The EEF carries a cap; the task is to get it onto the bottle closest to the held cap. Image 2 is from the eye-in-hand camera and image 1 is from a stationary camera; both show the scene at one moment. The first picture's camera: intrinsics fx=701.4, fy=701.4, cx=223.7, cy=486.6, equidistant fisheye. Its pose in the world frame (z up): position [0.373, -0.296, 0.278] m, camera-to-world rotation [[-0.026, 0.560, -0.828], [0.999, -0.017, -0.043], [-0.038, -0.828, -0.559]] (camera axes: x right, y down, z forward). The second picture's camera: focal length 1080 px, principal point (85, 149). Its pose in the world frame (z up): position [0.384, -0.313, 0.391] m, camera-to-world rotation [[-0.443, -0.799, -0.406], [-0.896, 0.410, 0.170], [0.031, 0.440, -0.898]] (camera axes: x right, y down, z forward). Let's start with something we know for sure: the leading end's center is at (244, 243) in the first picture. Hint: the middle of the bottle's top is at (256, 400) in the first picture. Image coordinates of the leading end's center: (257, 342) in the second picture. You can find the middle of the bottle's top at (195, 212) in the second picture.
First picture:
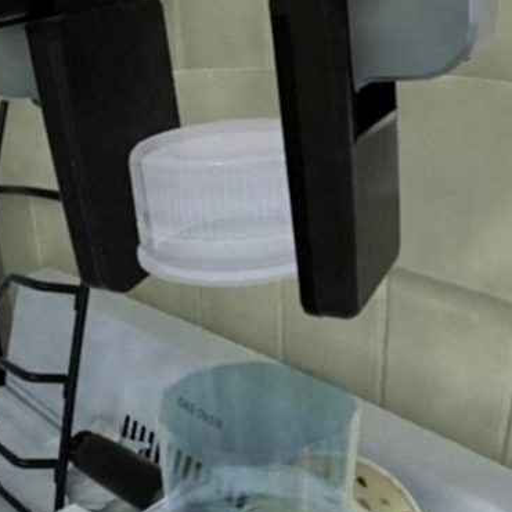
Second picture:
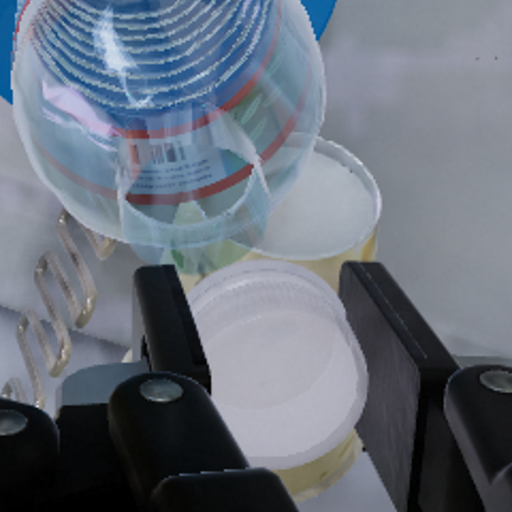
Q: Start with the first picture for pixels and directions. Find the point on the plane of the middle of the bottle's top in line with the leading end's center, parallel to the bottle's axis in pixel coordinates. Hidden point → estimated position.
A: (247, 347)
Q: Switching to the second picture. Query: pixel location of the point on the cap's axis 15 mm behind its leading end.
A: (277, 394)
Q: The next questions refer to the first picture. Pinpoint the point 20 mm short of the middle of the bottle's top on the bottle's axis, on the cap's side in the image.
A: (253, 238)
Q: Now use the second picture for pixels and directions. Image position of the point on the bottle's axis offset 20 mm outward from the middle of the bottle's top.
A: (212, 280)
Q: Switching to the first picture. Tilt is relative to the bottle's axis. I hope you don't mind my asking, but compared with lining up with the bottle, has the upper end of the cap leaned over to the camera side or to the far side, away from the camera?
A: Camera side
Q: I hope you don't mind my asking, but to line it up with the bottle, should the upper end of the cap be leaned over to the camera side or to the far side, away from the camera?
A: Far side
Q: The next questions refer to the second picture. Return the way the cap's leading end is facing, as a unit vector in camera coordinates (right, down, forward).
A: [-0.03, -0.33, 0.94]
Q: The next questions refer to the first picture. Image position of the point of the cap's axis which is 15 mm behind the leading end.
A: (234, 135)
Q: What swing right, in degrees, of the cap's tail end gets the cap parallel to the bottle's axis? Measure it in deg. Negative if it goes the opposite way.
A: 3
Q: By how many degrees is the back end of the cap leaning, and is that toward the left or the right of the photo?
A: 3°, toward the left.
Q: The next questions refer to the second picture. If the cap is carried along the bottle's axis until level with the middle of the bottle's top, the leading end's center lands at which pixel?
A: (242, 288)
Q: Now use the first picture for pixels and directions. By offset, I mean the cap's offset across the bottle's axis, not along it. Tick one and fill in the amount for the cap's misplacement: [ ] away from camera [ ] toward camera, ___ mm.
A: Away from camera, 16.9 mm
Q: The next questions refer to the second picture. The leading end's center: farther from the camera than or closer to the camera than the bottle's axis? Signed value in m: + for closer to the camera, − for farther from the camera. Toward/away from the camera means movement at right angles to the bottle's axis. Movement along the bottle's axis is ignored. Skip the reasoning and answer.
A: -0.0164
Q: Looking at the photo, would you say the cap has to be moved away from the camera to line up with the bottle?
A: No
